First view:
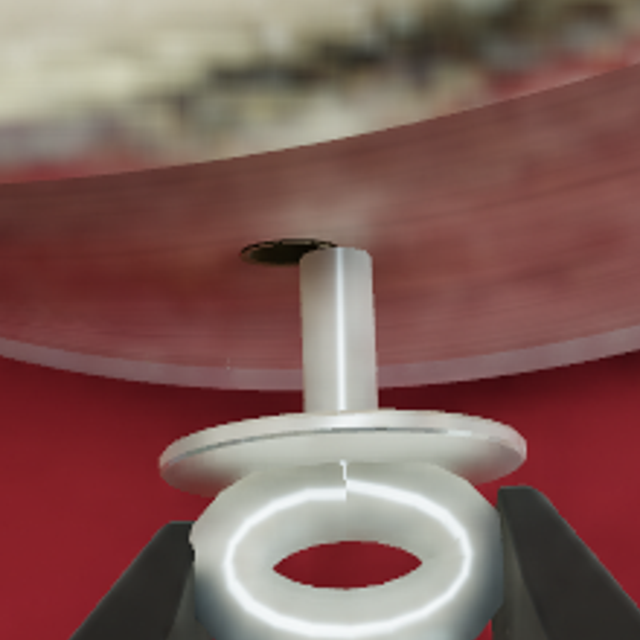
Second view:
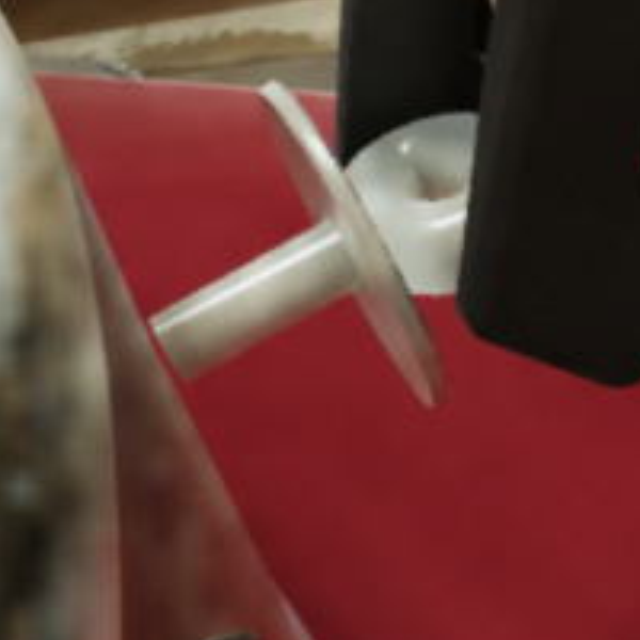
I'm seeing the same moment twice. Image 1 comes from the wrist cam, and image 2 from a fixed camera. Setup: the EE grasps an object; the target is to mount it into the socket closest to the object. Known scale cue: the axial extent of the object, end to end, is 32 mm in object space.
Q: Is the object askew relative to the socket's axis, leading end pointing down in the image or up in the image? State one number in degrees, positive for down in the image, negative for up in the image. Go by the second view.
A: 5
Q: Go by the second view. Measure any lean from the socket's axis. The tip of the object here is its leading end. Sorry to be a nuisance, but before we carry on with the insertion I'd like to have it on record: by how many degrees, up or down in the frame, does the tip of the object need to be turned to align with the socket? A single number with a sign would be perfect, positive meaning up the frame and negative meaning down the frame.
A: +5°
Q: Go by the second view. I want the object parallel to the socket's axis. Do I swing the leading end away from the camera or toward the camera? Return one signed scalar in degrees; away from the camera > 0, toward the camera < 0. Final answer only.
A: -3
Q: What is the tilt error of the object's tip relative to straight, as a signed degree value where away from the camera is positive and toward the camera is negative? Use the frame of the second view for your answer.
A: +3°
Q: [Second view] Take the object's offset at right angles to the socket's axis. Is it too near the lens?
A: No
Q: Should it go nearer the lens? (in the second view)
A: Yes
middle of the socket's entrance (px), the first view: (289, 255)
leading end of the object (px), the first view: (335, 258)
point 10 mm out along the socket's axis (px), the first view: (294, 380)
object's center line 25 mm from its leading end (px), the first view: (348, 587)
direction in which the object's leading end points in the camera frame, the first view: [-0.05, -0.92, 0.40]
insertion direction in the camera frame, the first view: [-0.06, -0.95, 0.31]
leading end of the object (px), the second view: (166, 351)
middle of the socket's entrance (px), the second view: (174, 399)
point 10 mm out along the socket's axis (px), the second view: (298, 343)
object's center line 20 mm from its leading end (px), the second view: (401, 221)
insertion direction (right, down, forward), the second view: [-0.91, 0.42, -0.07]
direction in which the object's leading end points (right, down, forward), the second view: [-0.87, 0.48, -0.02]
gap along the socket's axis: 1.0 mm
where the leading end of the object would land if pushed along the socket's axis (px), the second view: (155, 356)
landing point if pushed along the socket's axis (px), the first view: (334, 247)
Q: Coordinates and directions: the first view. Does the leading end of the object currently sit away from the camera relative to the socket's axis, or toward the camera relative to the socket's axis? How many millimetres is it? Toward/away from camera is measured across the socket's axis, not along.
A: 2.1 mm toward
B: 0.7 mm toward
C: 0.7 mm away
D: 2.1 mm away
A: A
